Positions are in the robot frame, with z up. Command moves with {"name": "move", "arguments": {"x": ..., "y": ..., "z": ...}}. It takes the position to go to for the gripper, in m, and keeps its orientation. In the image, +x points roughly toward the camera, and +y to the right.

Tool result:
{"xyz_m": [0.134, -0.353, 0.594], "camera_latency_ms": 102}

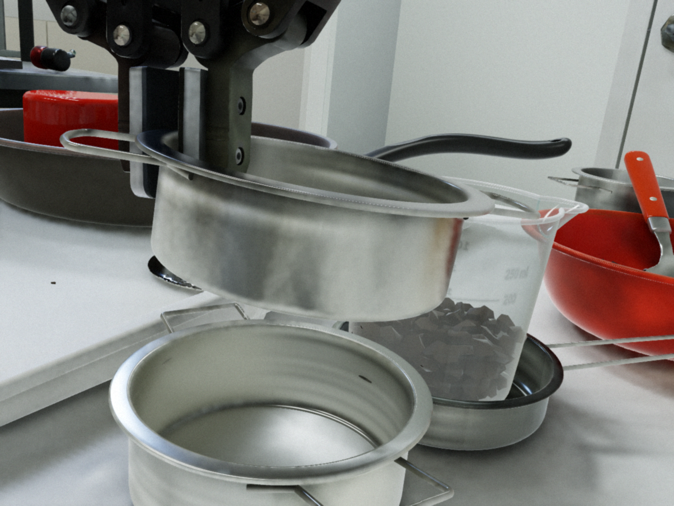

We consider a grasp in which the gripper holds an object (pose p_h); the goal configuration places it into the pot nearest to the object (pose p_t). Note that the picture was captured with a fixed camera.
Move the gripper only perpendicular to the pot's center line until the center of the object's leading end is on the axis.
{"name": "move", "arguments": {"x": 0.131, "y": -0.358, "z": 0.594}}
